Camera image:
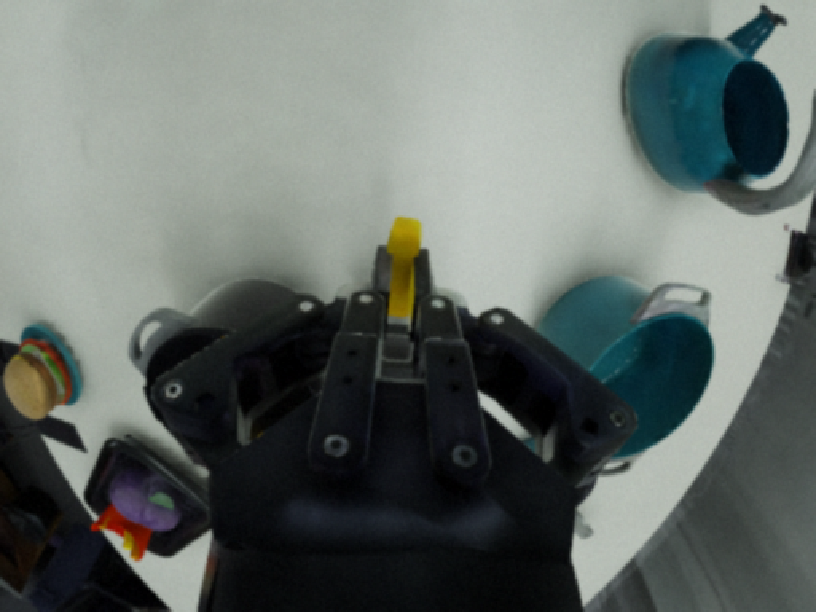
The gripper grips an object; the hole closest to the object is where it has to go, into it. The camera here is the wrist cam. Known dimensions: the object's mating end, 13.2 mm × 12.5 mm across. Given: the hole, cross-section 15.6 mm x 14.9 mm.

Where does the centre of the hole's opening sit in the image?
(396, 347)
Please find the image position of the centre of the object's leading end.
(397, 310)
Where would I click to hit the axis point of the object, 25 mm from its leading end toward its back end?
(401, 275)
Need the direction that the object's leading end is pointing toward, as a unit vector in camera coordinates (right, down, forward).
[-0.08, 0.62, 0.78]
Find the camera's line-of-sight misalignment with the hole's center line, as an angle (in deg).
35
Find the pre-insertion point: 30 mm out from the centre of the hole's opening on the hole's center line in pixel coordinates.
(398, 310)
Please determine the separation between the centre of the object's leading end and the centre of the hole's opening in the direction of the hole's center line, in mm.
23.8
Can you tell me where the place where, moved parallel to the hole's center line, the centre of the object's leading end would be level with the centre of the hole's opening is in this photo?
(395, 338)
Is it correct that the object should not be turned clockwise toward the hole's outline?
Yes
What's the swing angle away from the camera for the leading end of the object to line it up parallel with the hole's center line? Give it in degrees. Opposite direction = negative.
-2
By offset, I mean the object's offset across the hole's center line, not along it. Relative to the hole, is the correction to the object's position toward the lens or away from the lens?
Toward the lens
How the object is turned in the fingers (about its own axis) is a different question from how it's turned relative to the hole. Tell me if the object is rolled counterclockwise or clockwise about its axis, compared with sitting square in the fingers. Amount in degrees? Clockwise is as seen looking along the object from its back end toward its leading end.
8° clockwise
